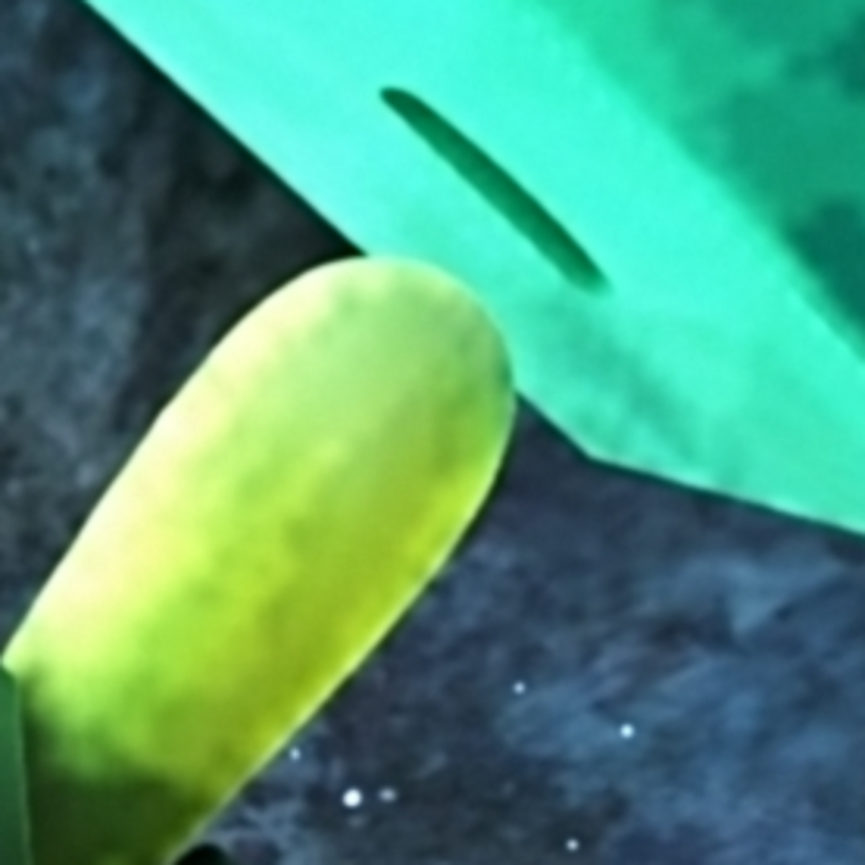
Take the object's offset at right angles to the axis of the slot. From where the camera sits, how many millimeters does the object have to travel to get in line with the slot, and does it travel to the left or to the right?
1.7 mm, to the left
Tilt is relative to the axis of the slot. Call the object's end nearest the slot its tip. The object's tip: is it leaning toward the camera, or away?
away
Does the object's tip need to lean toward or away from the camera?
It needs to lean toward the camera.
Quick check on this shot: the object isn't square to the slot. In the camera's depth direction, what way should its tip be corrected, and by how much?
Toward the camera, 6.0°
